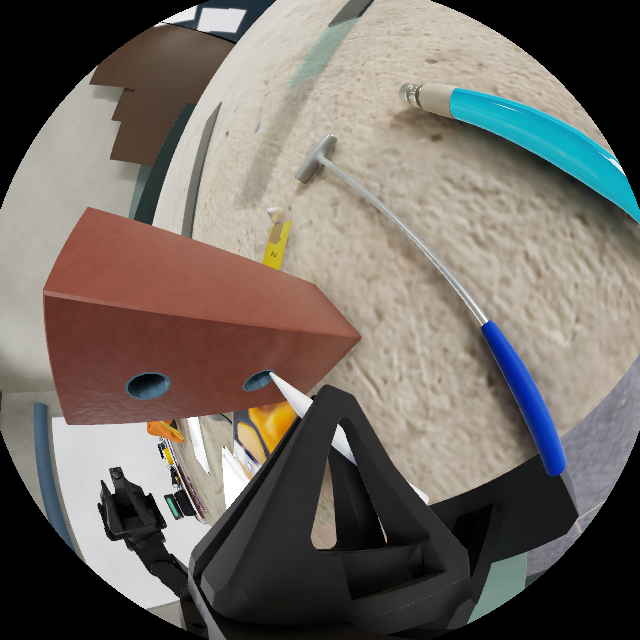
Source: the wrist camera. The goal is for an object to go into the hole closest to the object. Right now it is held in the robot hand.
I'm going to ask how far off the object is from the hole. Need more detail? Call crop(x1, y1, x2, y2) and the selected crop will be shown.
crop(220, 330, 320, 430)
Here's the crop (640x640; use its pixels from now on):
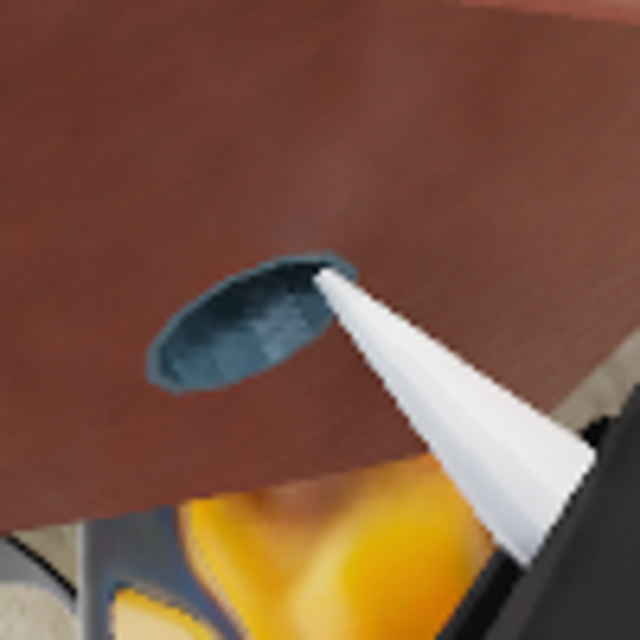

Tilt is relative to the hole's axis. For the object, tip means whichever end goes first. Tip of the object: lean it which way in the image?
Right

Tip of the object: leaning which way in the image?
Left

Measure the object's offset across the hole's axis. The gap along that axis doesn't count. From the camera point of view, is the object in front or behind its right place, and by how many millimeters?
In front, 4.5 mm

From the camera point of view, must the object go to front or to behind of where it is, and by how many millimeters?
To behind, 4.5 mm
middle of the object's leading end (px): (320, 273)
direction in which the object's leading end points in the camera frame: [-0.72, -0.68, 0.15]
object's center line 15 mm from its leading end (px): (508, 459)

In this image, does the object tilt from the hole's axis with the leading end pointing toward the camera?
yes

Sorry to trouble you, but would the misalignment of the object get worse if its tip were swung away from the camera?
No

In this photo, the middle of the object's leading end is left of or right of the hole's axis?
right
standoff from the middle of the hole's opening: 1.3 mm
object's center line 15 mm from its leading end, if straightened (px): (453, 491)
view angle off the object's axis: 82°
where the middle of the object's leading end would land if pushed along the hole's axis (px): (310, 256)
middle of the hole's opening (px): (252, 325)
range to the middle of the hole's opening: 9.1 cm
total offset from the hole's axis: 6.8 mm
